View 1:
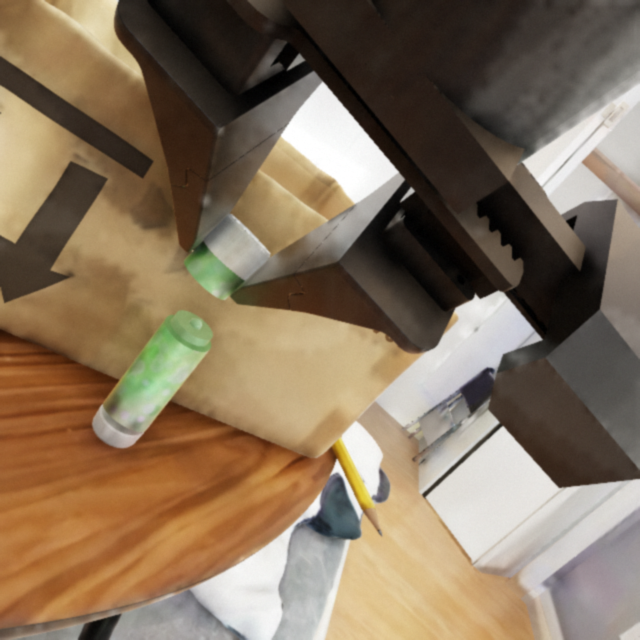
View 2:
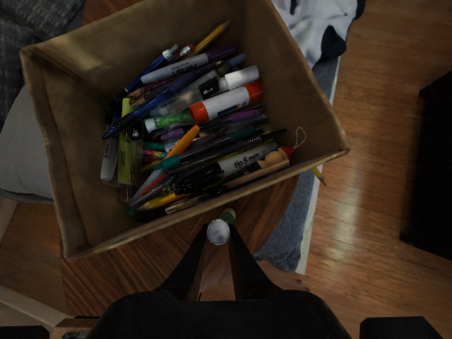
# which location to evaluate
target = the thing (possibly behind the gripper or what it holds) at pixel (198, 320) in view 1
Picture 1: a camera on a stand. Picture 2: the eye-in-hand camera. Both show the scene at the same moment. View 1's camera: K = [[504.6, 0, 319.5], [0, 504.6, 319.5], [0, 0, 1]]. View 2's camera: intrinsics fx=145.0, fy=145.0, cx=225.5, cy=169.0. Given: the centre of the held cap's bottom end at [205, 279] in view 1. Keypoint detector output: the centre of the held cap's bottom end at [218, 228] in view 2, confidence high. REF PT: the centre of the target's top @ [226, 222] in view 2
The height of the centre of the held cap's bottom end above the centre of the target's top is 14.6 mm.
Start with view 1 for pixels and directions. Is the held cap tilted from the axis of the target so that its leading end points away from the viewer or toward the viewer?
toward
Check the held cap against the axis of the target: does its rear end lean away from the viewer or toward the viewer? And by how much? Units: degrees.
away, 7°
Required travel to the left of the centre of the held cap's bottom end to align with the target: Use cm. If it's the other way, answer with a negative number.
-0.7
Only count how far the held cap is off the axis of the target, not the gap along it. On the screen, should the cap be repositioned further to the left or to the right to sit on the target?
It should be repositioned further to the right.
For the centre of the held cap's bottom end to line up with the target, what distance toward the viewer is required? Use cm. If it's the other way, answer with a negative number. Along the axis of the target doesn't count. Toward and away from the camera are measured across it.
-0.3
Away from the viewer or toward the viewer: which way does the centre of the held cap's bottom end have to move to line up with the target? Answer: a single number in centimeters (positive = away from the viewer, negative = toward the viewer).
0.3
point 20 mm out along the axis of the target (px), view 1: [232, 277]
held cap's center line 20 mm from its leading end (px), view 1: [248, 237]
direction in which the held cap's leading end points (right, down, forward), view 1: [-0.73, 0.67, 0.14]
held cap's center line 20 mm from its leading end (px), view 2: [218, 232]
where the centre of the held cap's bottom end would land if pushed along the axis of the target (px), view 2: [220, 225]
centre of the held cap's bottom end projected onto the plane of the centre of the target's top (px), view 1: [180, 311]
